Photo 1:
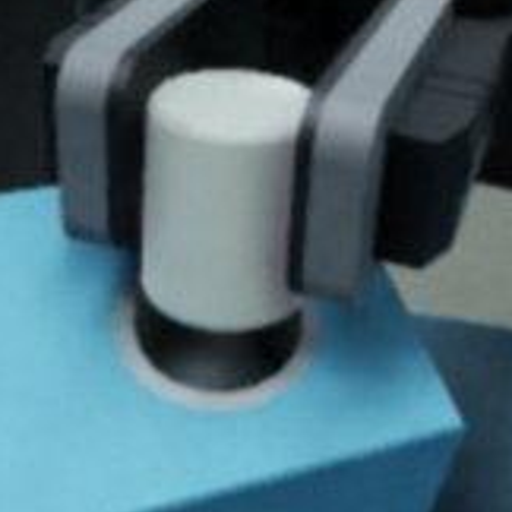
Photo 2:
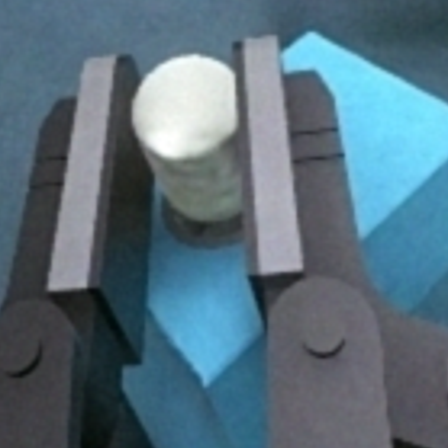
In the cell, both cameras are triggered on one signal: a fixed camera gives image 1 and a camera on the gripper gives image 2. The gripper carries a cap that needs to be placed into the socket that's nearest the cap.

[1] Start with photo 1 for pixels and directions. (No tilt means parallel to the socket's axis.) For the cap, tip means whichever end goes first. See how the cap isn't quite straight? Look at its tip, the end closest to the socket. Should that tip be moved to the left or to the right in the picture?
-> Left

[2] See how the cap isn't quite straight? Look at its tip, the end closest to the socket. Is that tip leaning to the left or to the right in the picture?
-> Right

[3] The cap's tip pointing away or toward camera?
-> toward
